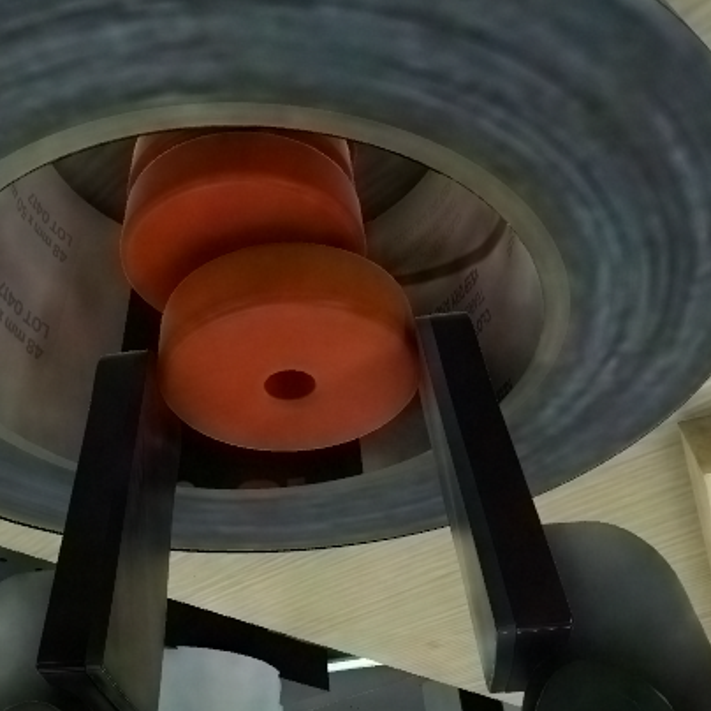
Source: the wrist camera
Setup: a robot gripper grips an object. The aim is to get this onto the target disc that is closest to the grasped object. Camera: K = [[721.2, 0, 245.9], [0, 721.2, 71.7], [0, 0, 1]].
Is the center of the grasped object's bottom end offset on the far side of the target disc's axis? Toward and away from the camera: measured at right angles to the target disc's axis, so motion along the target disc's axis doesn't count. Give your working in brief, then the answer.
Leading end at (285, 322), target disc at (243, 265)
Gap along the axis ≈ 4.6 mm
Pushed straight on, it lands at (284, 295)
Its miss has a component of 30.8 px to the far side
Scale that way ≈ 4.14 px/mm
Offset = 30.8 / 4.14 = 7.4 mm
Answer: yes
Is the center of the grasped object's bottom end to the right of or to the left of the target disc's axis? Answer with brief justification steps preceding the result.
Leading end at (285, 322), target disc at (243, 265)
Gap along the axis ≈ 4.6 mm
Pushed straight on, it lands at (284, 295)
Its miss has a component of 40.6 px right
Scale that way ≈ 6.56 px/mm
Offset = 40.6 / 6.56 = 6.2 mm
Answer: right
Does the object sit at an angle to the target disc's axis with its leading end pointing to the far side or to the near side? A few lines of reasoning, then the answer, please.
If it were straight, the object would be seen about 56° from end-on
It's seen about 54° from end-on
Its back end leans 56 - 54 = 2° to the near side, so its leading end points to the far side
Answer: far side
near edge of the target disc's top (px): (238, 176)
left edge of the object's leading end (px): (162, 325)
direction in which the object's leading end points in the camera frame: [-0.01, -0.57, 0.82]
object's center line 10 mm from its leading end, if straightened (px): (289, 384)
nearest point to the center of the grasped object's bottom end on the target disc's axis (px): (243, 291)
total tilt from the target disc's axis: 2°
